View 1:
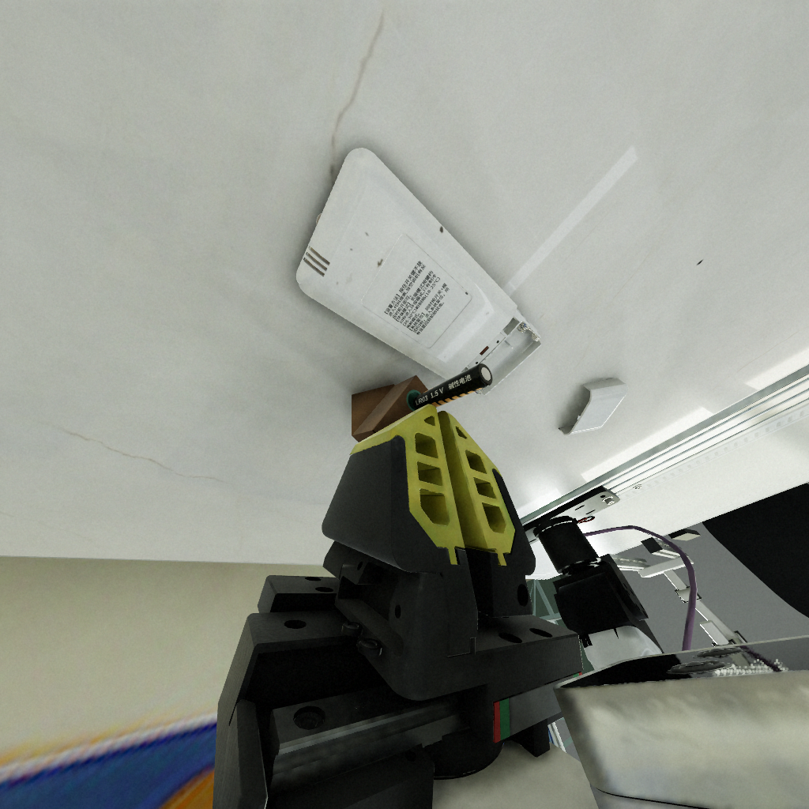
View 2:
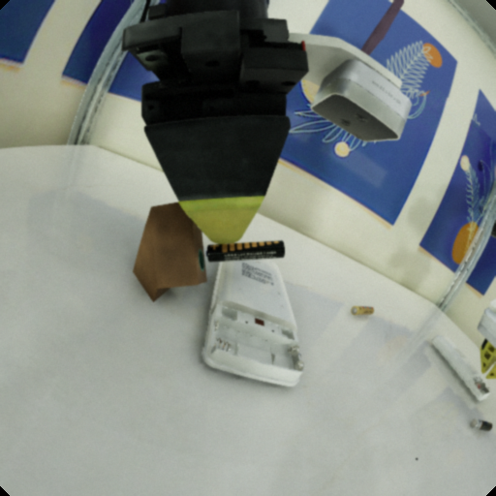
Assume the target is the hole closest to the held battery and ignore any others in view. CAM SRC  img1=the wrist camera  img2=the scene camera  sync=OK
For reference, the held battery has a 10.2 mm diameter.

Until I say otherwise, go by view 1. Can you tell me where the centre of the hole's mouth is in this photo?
(415, 400)

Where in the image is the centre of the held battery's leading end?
(418, 405)

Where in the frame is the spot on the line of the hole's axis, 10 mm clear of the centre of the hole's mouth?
(427, 396)

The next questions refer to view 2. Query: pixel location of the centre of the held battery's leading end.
(206, 253)

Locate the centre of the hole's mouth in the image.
(201, 260)

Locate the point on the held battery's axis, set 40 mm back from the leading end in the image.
(275, 249)

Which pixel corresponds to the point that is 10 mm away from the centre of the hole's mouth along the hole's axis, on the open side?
(218, 258)

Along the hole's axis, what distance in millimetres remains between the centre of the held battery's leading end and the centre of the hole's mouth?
3.6 mm

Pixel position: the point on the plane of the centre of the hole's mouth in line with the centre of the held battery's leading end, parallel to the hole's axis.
(200, 254)

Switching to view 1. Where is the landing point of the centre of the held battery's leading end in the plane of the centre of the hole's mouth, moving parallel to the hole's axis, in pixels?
(414, 406)

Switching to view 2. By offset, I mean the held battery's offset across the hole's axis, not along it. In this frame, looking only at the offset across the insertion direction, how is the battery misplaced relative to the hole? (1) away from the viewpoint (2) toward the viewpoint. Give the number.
2

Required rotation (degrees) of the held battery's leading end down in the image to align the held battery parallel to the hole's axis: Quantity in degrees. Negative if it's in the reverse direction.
3

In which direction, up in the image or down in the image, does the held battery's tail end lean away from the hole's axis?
down

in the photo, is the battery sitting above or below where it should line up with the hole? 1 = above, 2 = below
1

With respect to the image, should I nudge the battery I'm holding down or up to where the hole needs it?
down

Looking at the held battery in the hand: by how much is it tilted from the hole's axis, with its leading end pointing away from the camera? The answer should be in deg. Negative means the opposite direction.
-4

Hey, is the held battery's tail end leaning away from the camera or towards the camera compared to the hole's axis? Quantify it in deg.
away, 4°
